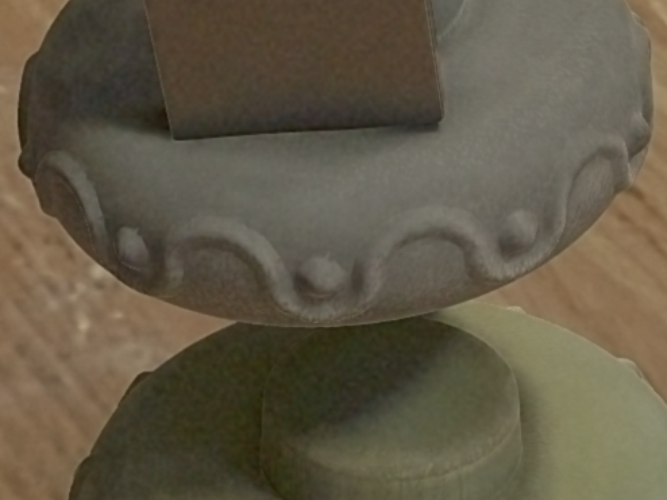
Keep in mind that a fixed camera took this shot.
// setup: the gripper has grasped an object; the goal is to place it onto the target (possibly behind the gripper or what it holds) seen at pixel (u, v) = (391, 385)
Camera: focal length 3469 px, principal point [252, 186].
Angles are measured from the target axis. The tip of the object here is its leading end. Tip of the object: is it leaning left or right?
Right.
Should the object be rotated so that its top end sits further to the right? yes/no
yes
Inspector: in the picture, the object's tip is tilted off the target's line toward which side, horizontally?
Right
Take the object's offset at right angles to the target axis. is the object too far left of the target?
yes
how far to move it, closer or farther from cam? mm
closer, 5.4 mm
